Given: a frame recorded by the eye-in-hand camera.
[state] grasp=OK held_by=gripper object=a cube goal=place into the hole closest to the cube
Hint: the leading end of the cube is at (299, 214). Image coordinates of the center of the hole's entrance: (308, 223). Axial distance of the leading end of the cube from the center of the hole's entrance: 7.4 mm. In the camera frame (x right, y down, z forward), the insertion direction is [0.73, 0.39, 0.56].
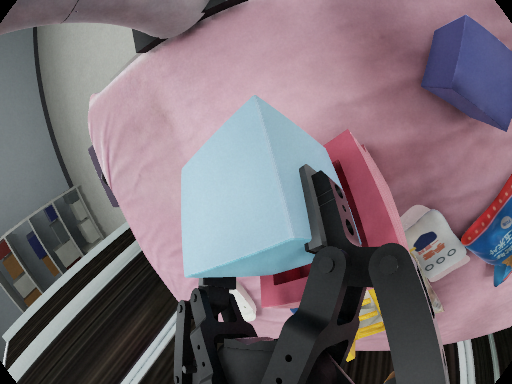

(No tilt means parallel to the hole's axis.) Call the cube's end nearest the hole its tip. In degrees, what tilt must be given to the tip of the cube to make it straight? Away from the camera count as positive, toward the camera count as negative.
-8°

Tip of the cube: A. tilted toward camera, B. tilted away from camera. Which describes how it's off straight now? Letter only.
B

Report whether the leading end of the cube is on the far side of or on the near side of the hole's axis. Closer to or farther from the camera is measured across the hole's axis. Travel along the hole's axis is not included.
Far side

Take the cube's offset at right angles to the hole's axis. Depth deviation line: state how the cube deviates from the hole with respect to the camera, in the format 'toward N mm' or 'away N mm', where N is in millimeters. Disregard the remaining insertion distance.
away 4.6 mm

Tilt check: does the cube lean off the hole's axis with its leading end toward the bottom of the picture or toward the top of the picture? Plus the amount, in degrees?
Up, 7 degrees

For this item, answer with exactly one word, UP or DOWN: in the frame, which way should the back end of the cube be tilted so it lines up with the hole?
UP
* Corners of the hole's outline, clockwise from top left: (267, 203), (338, 158), (370, 254), (273, 285)
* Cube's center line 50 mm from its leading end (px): (246, 199)
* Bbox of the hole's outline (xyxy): [267, 158, 370, 285]
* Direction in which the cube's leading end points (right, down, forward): [0.70, 0.23, 0.67]
